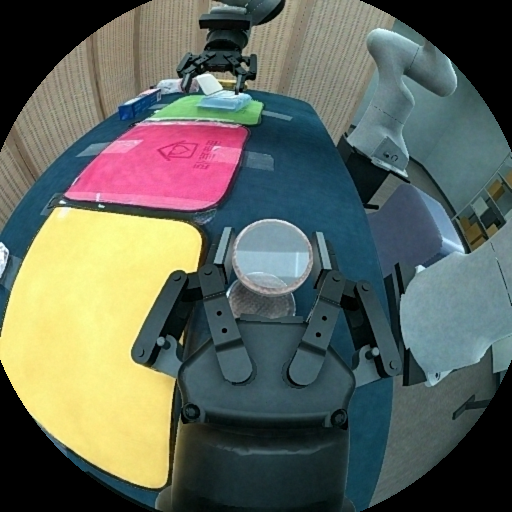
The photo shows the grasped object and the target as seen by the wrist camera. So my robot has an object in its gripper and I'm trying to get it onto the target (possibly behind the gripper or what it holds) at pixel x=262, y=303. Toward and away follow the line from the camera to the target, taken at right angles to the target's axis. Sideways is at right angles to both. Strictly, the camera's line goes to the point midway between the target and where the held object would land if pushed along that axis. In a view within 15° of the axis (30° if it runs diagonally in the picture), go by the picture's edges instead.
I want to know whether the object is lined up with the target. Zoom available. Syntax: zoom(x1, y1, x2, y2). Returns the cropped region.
zoom(190, 170, 380, 360)
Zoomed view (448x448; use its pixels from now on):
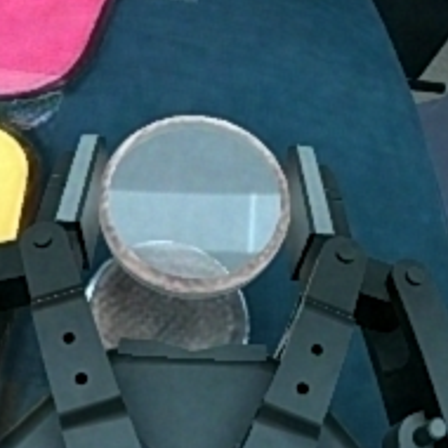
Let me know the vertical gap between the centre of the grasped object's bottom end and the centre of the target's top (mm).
18 mm
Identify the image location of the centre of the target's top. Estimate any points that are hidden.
(169, 315)
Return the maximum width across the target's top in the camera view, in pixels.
161 px
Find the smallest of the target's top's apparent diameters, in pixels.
151 px
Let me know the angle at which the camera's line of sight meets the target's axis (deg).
19°
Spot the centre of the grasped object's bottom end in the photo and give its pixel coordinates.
(193, 207)
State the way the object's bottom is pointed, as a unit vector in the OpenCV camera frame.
[0.02, 0.41, 0.91]
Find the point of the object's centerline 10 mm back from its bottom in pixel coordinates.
(195, 194)
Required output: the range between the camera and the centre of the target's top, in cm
14.7 cm
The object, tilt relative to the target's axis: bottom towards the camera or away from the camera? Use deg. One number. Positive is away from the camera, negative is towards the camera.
10
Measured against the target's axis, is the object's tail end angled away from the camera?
No
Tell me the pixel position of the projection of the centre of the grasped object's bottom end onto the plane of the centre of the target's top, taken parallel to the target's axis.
(181, 232)
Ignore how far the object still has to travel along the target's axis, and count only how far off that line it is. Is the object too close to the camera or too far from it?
Too far
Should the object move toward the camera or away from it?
toward
